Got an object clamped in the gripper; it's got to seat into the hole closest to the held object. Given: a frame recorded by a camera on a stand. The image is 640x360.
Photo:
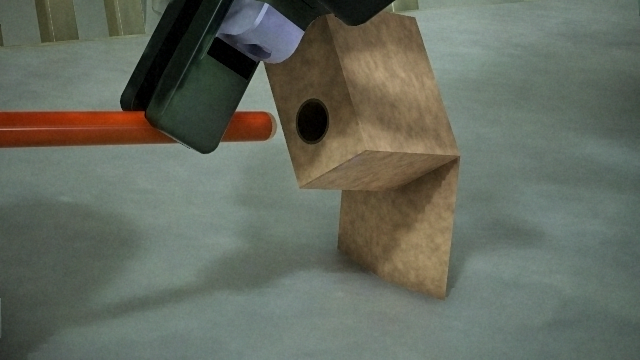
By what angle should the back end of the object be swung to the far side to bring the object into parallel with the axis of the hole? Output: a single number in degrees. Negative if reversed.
-1
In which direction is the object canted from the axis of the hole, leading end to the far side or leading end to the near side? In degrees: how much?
Near side, 1°
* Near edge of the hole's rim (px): [326, 122]
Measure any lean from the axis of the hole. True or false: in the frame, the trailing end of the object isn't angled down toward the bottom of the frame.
False
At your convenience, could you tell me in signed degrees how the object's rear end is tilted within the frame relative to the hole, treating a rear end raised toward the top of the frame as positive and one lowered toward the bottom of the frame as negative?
-4°
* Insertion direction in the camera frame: [0.68, 0.02, 0.73]
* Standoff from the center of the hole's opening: 17 mm
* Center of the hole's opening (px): [312, 121]
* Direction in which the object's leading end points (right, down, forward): [0.70, -0.04, 0.71]
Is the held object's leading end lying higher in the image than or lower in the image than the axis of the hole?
Lower
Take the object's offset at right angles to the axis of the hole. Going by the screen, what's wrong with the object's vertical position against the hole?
It's low
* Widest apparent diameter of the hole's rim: 40 px
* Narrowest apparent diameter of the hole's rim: 29 px
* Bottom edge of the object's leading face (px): [268, 141]
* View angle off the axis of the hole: 43°
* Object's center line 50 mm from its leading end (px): [118, 128]
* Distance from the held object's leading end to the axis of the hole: 2 mm
